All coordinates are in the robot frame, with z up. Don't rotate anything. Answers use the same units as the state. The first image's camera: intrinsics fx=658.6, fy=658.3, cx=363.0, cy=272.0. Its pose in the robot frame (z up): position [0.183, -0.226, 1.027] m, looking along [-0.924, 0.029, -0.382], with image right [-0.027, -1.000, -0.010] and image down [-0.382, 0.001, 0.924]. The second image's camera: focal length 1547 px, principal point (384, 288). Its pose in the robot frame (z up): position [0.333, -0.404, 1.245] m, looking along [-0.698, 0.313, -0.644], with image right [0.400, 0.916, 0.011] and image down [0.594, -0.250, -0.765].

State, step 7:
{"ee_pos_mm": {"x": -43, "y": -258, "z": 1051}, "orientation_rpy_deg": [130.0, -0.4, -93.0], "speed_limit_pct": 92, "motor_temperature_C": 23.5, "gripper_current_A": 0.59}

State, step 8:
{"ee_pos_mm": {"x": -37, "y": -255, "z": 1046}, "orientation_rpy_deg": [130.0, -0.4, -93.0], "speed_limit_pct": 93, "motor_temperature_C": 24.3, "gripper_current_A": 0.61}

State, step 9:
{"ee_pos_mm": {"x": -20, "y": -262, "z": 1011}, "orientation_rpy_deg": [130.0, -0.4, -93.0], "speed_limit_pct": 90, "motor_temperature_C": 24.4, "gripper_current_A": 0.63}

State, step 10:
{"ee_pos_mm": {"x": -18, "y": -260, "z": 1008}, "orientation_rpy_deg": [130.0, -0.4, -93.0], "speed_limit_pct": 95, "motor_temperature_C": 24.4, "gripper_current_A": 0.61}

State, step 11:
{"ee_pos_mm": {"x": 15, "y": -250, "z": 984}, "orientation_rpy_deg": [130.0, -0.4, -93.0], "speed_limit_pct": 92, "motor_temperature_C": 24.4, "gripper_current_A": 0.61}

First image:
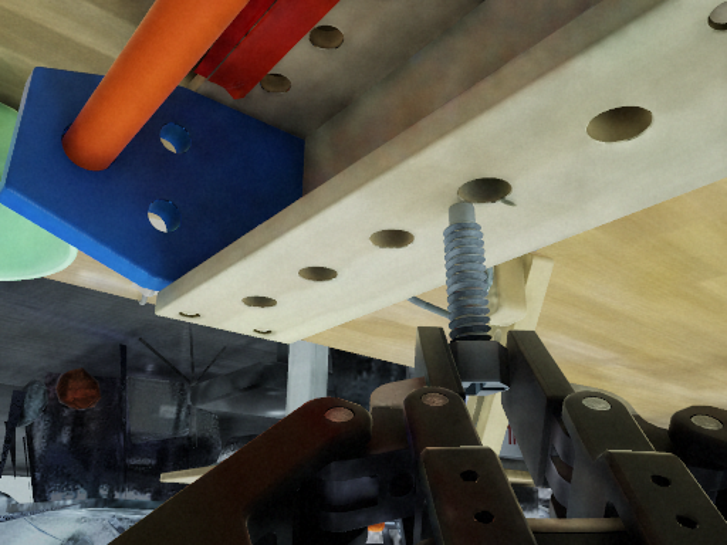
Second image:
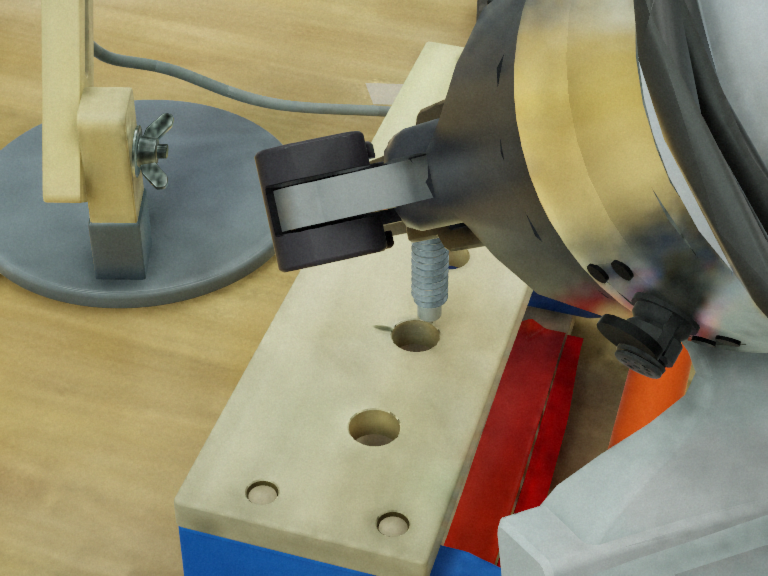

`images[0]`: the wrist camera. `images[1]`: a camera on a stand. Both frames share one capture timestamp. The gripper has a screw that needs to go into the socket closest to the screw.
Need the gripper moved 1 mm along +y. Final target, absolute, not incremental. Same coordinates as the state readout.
{"x": 15, "y": -249, "z": 984}

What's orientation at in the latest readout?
[130.0, -0.4, -93.0]

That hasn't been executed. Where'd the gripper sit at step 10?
{"x": -18, "y": -260, "z": 1008}

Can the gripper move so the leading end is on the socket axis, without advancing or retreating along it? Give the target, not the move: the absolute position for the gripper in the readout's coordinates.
{"x": 19, "y": -256, "z": 984}
